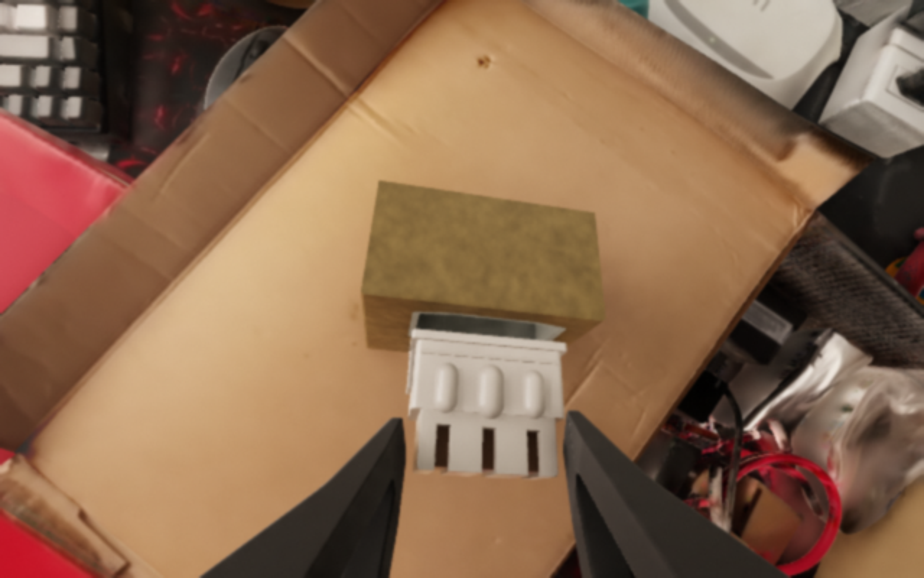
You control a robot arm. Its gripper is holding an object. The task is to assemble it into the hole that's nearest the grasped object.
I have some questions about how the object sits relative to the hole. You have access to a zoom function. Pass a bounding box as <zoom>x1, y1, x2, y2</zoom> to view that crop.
<zoom>400, 210, 690, 500</zoom>
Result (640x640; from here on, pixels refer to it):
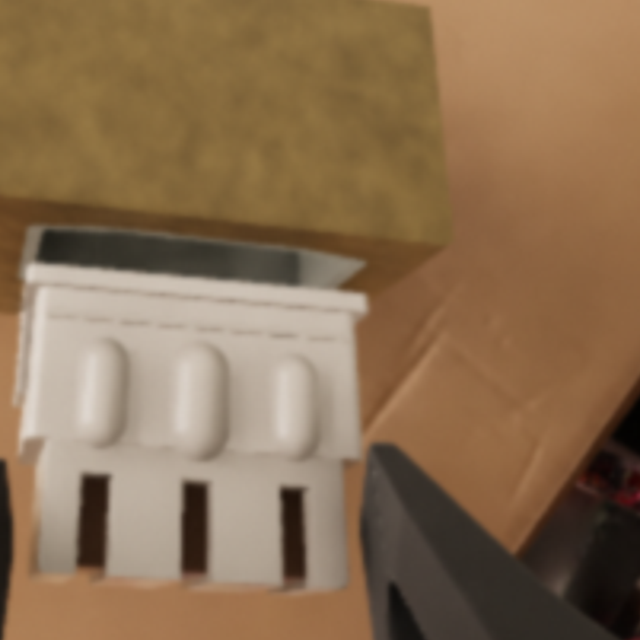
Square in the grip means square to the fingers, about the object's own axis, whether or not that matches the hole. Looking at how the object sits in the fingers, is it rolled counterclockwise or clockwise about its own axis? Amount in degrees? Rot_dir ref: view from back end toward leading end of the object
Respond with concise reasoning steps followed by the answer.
Across its leading end, its midline runs from [23, 289] to [339, 317]
Square in the fingers, that would run from [25, 300] to [348, 307]
So it's rolled about 12° clockwise
=> clockwise, 12°
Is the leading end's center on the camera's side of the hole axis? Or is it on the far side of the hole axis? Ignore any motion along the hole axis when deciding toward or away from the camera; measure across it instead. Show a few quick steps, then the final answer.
Leading end at [185, 303], hole at [184, 270]
Gap along the axis ≈ 8.7 mm
Pushed straight in, it lands at [186, 242]
Its miss has a component of 28.1 px towards the camera
Scale that way ≈ 2.4 px/mm
Offset = 28.1 / 2.4 = 11.7 mm
=> camera's side
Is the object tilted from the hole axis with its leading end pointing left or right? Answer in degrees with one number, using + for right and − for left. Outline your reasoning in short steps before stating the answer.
Leading end at [185, 303]
30 mm back along its center line: [181, 544]
If it were straight, that would be at [179, 544]
The difference has a component of 2.2 px right
At about 8.38 px/mm, that's 2.2 / 8.38 = 0.3 mm
Its back end leans asin(0.3 / 30) = 1° that way, so its leading end points left
=> -1
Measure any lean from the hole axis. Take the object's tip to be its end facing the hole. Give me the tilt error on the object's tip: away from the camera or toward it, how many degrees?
Away from the camera, 2°
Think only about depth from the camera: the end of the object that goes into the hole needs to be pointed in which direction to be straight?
Toward the camera
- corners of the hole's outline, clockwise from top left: [44, 223], [357, 257], [297, 308], [30, 282]
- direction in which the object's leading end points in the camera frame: [0.04, -0.89, 0.45]
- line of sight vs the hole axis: 71°
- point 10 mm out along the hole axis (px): [182, 336]
